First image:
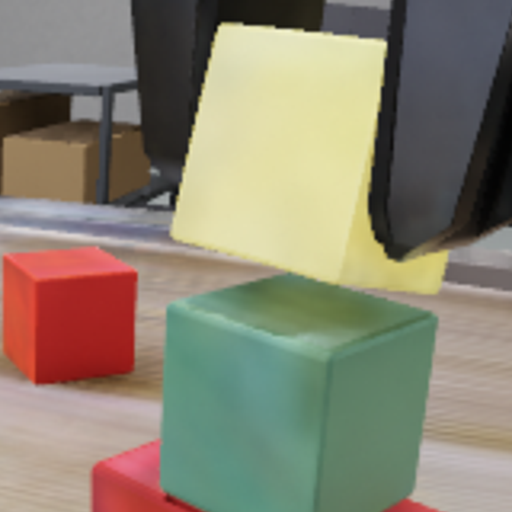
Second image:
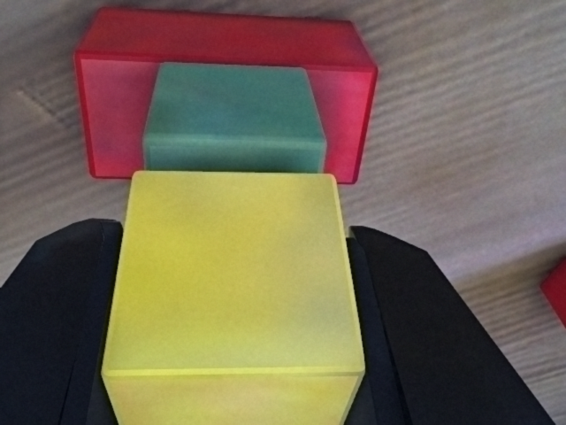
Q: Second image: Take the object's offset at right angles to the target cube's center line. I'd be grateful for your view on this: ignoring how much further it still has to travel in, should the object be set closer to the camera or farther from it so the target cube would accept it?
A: farther
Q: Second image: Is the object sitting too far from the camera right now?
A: No
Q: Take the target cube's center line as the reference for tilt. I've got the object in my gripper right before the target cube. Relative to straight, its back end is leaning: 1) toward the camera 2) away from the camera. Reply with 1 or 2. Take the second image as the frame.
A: 2
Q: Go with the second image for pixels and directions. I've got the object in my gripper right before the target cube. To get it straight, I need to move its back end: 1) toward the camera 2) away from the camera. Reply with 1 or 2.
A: 1
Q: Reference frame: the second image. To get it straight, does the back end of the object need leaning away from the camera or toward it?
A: Toward the camera
